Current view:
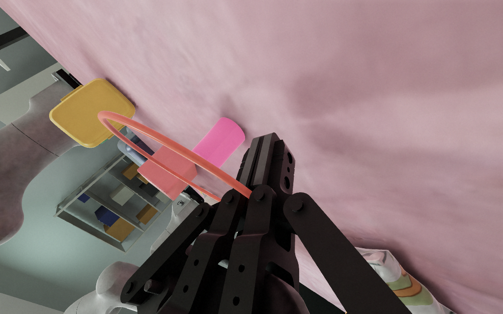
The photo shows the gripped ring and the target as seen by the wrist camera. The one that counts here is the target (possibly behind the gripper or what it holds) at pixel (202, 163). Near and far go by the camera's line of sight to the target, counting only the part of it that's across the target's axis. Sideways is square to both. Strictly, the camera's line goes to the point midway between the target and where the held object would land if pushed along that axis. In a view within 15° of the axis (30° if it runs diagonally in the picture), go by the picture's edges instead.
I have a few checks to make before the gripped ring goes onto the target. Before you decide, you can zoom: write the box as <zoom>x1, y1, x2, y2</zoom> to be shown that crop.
<zoom>50, 24, 340, 314</zoom>
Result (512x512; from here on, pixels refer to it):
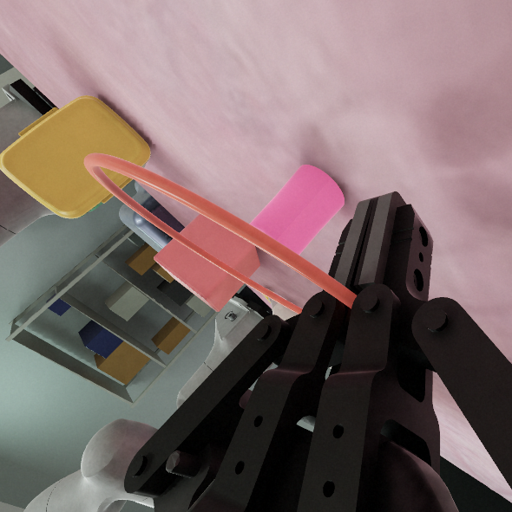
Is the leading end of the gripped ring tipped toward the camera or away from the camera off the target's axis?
Toward
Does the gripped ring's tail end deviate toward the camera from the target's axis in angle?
No
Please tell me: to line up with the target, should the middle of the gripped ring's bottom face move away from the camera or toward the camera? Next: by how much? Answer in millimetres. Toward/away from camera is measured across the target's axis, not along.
Away, 14.9 mm
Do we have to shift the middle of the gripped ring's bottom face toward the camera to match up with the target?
No
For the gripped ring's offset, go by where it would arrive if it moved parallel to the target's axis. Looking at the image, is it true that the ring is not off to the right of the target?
No
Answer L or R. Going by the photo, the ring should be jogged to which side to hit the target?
L
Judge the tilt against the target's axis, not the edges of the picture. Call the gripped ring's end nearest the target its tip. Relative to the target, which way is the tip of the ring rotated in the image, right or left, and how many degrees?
Left, 8 degrees
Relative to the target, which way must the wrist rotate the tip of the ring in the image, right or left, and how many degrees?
Right, 8 degrees
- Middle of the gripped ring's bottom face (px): x=259, y=268
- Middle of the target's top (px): x=269, y=245
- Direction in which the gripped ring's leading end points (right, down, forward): [0.48, -0.82, 0.32]
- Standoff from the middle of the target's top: 14.4 mm
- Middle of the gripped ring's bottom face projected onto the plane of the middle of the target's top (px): x=281, y=244
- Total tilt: 9°
